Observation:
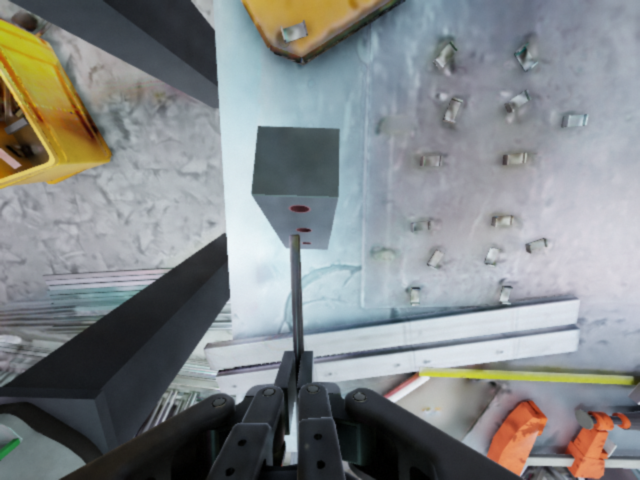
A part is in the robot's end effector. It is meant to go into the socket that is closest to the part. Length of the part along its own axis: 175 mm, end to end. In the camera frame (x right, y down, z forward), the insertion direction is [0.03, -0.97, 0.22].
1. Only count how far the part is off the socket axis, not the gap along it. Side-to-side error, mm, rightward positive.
-5.2 mm

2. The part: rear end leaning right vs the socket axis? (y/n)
yes

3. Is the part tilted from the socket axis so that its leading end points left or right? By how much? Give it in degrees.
5° left

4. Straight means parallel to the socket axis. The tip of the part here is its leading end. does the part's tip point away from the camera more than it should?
no

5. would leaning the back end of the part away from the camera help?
no

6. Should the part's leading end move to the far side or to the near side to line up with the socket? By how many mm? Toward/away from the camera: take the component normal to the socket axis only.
0.5 mm to the far side

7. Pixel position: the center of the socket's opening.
[303, 230]

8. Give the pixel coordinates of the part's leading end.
[294, 234]

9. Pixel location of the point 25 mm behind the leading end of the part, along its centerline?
[296, 278]

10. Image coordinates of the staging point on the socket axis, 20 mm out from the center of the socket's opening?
[302, 265]

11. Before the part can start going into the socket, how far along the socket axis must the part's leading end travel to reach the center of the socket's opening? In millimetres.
2.9 mm

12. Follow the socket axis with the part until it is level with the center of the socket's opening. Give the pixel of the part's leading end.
[294, 229]

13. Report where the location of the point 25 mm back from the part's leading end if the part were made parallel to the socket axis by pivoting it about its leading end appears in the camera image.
[292, 279]
